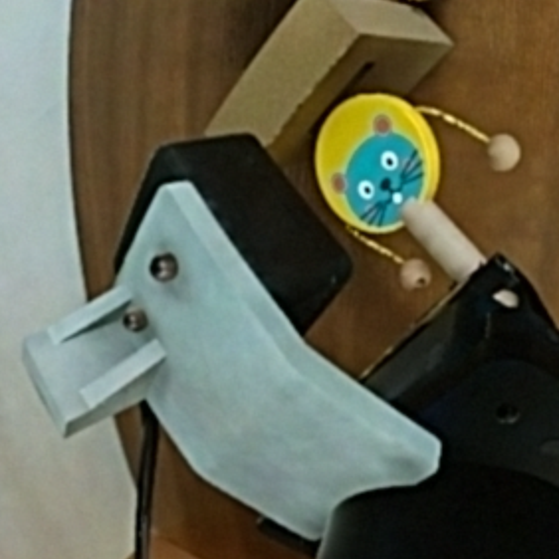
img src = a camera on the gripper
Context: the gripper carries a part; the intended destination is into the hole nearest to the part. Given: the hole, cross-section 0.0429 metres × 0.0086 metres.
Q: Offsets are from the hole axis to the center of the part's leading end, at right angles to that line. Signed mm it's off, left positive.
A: 5.0 mm

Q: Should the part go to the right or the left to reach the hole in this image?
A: The right

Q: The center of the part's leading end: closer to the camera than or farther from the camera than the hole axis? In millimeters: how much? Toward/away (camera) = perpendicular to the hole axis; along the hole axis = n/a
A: Hard to tell from this view: probably between 7.0 mm closer and 4.0 mm farther. I'd look again from closer, or from another side.

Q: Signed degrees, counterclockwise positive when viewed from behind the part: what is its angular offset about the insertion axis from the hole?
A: +3

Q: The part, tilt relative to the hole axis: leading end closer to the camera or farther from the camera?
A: farther

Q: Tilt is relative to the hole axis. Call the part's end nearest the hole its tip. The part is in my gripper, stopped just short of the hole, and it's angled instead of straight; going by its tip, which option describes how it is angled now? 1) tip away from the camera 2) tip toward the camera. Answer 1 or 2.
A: 1
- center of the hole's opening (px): [336, 102]
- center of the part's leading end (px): [333, 117]
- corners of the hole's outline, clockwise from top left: [366, 62], [376, 62], [311, 137], [299, 140]
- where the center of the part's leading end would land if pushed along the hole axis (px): [328, 111]
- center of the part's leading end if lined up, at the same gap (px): [341, 107]
